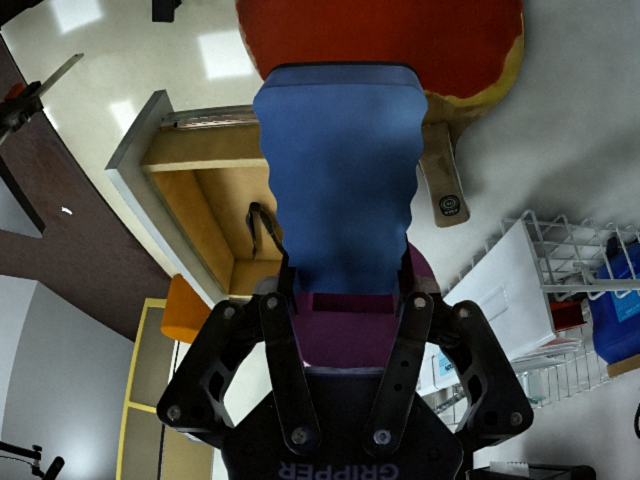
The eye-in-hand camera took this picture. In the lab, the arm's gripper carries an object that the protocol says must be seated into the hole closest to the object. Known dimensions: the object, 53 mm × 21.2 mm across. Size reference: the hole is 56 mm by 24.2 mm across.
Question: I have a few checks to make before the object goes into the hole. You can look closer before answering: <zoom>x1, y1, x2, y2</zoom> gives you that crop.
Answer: <zoom>210, 20, 570, 380</zoom>
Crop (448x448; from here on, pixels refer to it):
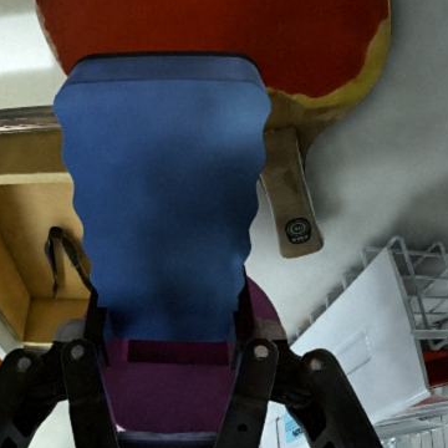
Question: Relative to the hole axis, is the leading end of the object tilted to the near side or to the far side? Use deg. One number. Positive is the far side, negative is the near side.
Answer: -8.8
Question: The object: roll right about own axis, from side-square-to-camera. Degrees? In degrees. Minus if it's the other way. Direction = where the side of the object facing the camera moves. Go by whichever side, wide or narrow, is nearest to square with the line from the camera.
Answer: -3.7
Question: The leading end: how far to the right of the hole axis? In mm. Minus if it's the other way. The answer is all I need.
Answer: -6
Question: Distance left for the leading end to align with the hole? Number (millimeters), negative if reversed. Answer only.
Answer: -6
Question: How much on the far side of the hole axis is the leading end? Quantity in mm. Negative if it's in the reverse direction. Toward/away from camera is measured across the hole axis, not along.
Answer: -1
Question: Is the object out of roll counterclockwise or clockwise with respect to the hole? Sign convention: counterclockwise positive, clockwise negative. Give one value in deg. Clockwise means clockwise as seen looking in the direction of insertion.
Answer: -0.4
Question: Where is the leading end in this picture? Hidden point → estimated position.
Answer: [169, 320]
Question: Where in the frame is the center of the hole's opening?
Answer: [182, 339]
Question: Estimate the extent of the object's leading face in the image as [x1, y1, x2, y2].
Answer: [111, 298, 225, 343]
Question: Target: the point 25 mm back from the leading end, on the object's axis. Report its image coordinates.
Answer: [168, 281]
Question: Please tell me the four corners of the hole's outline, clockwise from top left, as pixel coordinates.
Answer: [125, 314], [240, 318], [242, 365], [120, 361]
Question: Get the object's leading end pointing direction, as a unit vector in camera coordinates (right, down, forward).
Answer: [0.07, 0.66, 0.75]
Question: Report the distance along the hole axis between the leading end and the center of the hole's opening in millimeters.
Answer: 22 mm
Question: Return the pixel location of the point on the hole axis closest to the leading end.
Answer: [183, 319]
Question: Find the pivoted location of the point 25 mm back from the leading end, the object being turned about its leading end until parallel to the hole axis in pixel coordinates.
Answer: [169, 290]
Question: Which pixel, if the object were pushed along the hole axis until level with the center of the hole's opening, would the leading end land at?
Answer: [169, 340]
